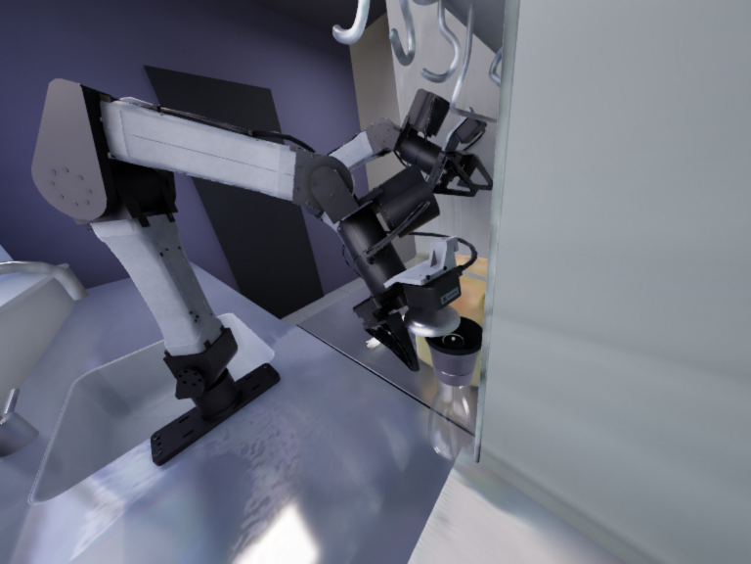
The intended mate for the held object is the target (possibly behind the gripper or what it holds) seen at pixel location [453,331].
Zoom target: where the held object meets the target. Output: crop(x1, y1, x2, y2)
crop(380, 210, 560, 390)
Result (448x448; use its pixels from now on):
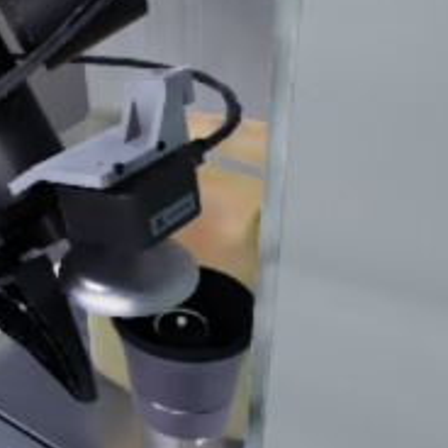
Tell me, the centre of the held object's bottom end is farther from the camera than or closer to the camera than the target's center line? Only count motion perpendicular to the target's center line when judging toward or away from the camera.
farther
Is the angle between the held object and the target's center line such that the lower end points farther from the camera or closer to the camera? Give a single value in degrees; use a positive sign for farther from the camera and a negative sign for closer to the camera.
1
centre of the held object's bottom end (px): [126, 272]
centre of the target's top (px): [181, 302]
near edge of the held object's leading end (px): [123, 317]
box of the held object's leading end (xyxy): [57, 236, 199, 317]
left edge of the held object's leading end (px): [58, 271]
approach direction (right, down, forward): [0.13, 0.91, 0.40]
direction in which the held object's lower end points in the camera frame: [0.16, 0.90, 0.41]
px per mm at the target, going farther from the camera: 1.5
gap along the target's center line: 3.7 mm
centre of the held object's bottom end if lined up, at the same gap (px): [181, 295]
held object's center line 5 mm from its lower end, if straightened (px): [125, 263]
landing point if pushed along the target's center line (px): [126, 279]
